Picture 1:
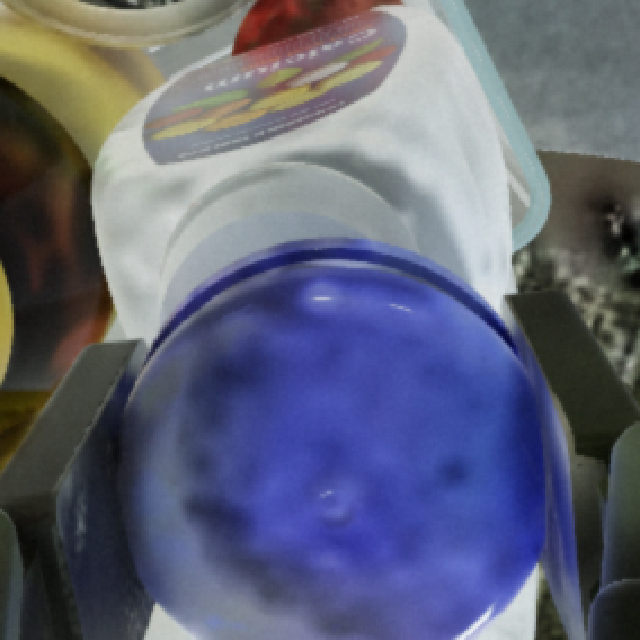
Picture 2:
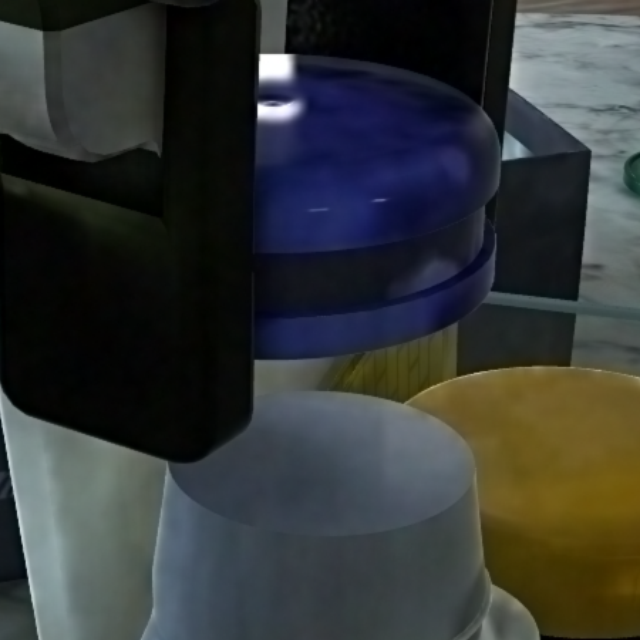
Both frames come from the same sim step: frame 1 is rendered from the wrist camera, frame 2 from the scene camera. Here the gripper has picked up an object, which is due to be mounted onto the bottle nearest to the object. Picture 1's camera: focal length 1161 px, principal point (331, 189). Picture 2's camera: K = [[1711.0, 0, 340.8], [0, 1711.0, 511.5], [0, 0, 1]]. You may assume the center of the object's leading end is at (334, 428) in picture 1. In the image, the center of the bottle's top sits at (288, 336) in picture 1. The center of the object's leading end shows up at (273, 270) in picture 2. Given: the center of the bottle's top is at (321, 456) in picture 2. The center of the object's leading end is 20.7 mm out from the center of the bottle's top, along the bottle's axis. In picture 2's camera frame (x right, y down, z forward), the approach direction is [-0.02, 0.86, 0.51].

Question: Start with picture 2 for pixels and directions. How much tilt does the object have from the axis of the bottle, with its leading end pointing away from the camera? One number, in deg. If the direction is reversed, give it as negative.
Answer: -1

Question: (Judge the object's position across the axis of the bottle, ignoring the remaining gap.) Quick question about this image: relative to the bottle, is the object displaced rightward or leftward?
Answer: It's displaced leftward.

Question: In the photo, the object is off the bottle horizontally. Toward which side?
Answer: The left side

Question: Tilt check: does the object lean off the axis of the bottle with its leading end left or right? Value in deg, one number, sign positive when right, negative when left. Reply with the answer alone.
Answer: 1

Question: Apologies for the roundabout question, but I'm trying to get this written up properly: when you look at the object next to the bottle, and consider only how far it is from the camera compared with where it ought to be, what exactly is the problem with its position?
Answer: It's too close to the camera

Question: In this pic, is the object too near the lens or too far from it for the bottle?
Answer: Too near

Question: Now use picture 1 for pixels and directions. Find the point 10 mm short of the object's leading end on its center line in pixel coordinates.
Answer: (334, 477)

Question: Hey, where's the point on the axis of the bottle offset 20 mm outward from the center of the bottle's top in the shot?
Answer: (282, 408)

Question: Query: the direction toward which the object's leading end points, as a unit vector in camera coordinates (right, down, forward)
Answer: [0.00, -0.25, 0.97]

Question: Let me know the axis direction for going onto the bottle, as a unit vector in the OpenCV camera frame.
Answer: [0.00, -0.23, 0.97]

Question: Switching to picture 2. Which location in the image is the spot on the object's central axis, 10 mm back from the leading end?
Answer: (272, 163)

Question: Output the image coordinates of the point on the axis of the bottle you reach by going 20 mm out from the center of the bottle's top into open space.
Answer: (325, 266)

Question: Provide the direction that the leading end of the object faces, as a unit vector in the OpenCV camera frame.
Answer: [-0.01, 0.87, 0.49]

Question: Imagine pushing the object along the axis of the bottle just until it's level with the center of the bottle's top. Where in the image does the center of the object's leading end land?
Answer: (273, 469)

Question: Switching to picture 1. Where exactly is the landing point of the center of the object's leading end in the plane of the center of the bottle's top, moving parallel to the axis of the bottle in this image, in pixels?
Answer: (333, 351)

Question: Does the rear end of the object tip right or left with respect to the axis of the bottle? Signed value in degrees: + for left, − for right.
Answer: 0
